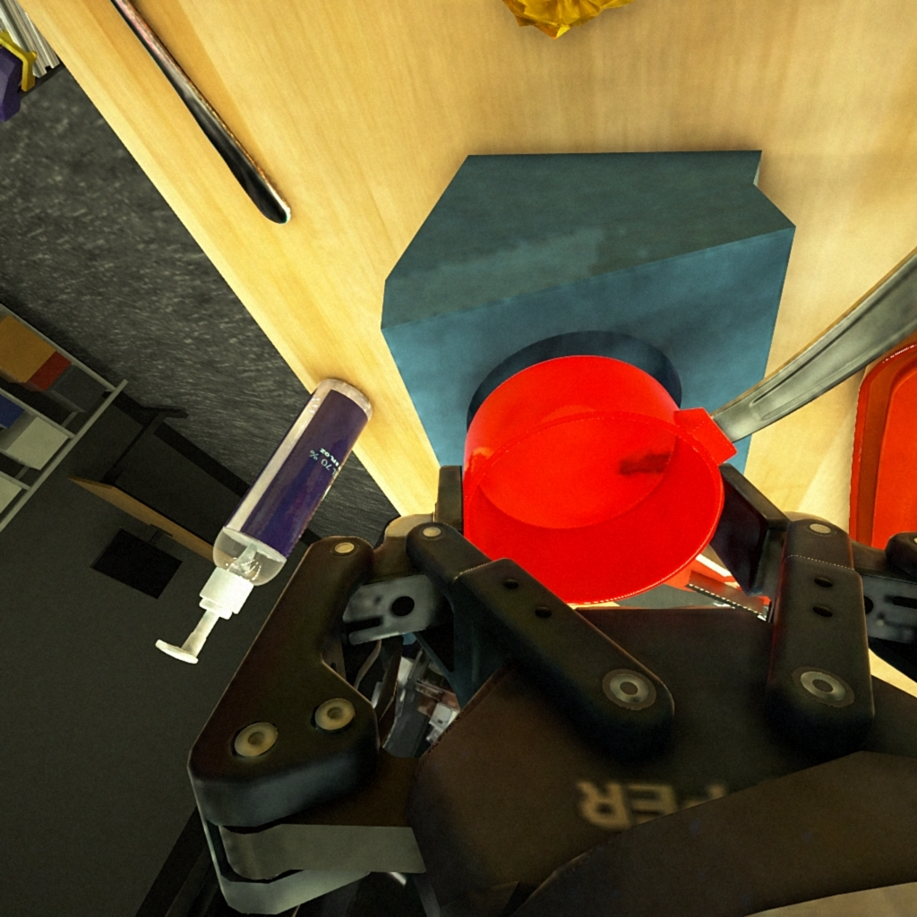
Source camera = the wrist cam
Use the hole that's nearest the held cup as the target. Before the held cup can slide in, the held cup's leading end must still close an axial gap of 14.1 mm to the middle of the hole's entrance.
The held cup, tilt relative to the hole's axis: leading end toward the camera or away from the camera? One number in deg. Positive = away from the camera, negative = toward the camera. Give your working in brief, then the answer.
Leading end at (570, 449)
30 mm back along its center line: (585, 509)
If it were straight, that would be at (588, 523)
The difference has a component of 12.2 px toward the camera
At about 1.93 px/mm, that's 12.2 / 1.93 = 6.3 mm
Its back end leans asin(6.3 / 30) = 12° that way, so its leading end points away from the camera
Answer: +12

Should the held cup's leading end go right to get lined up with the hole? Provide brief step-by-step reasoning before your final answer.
Leading end at (570, 449), hole at (572, 420)
Gap along the axis ≈ 14.1 mm
Pushed straight in, it lands at (563, 420)
Its miss has a component of 8.9 px left
Scale that way ≈ 2.89 px/mm
Offset = 8.9 / 2.89 = 3.1 mm
Answer: Yes

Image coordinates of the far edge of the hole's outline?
(587, 483)

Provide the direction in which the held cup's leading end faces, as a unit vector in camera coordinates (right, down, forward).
[0.02, -0.59, 0.81]

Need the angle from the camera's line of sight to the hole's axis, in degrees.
46°
